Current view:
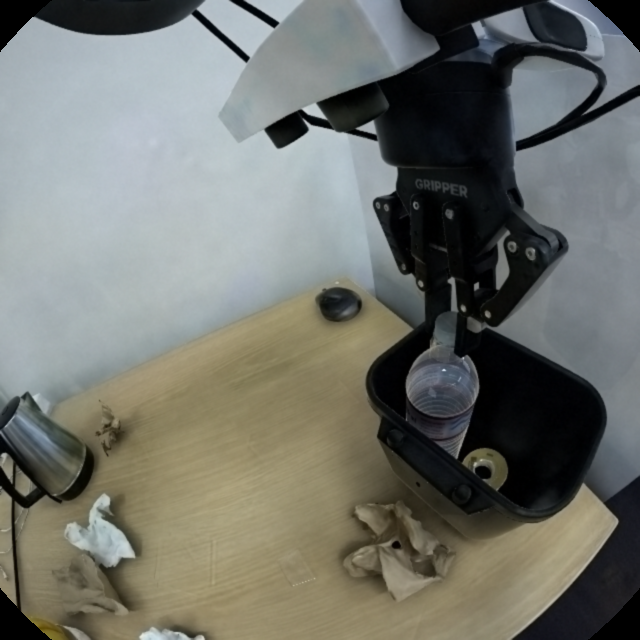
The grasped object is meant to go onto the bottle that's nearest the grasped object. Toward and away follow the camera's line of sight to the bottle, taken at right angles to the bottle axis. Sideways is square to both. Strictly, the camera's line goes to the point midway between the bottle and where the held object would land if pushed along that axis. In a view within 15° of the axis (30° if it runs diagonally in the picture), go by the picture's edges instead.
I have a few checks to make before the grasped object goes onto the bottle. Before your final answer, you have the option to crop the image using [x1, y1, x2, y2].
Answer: [400, 290, 500, 390]
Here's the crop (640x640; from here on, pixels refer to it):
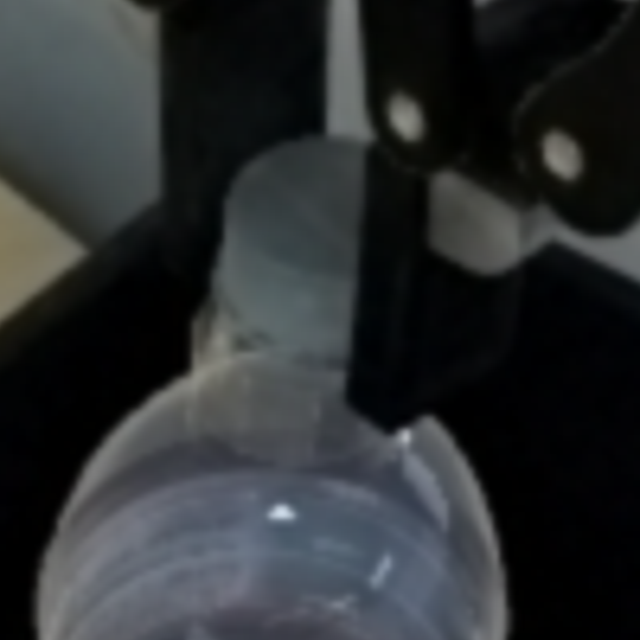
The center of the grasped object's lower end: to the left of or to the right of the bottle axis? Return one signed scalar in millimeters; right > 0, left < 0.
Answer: 4
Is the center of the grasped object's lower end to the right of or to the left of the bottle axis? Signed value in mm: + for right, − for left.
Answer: 4
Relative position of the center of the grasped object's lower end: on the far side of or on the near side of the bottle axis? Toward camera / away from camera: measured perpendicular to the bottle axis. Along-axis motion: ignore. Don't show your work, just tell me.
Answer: far side
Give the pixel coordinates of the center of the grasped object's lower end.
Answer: (336, 286)
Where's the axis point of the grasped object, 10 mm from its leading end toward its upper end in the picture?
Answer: (342, 218)
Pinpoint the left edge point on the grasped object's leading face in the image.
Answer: (213, 276)
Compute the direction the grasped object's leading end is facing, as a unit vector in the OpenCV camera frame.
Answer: [0.21, 0.79, 0.57]
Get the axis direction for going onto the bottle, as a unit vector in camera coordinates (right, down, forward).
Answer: [0.22, 0.79, 0.57]
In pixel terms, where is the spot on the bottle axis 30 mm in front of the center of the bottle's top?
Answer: (314, 117)
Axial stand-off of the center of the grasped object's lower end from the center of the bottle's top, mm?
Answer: 3 mm
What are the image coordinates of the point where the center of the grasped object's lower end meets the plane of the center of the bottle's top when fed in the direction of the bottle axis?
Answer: (334, 305)
